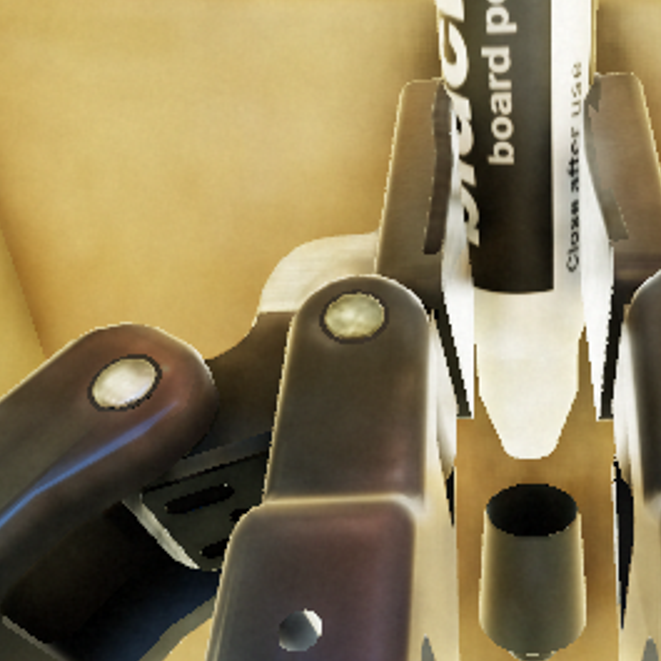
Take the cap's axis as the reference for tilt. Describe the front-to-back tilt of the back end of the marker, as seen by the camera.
Leaning toward the camera
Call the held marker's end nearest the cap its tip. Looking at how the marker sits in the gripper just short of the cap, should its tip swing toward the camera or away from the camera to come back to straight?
Its tip should swing 3° toward the camera.
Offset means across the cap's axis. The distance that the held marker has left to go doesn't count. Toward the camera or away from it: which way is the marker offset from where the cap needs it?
Away
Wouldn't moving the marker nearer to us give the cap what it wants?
Yes
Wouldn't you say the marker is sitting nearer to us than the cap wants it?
No
